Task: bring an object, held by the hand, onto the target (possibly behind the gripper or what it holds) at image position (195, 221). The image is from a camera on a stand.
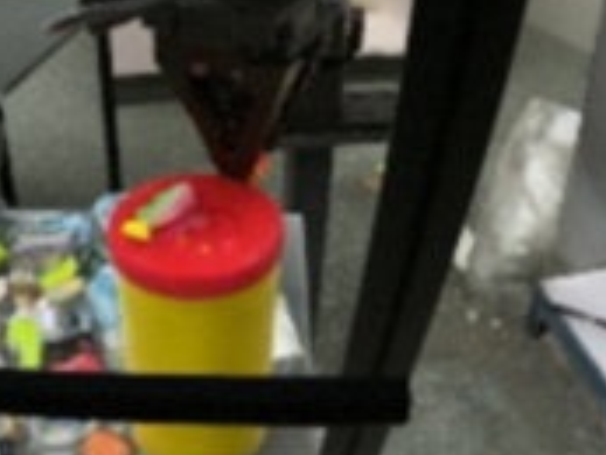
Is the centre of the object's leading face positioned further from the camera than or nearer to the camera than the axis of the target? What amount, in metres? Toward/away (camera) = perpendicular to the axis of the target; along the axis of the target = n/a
Unclear from this view: somewhere between 0.0370 m further and 0.0500 m further. I'd look again from closer, or from another side.
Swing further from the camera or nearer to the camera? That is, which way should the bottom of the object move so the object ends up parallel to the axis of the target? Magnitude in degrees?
0°
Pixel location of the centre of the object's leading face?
(244, 168)
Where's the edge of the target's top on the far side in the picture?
(197, 173)
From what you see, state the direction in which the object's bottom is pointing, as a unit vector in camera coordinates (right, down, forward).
[0.05, 0.82, 0.57]
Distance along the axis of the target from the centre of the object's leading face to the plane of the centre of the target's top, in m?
0.0038 m
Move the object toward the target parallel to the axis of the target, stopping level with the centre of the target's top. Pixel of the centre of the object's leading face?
(244, 174)
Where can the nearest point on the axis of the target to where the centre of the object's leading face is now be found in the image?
(195, 214)
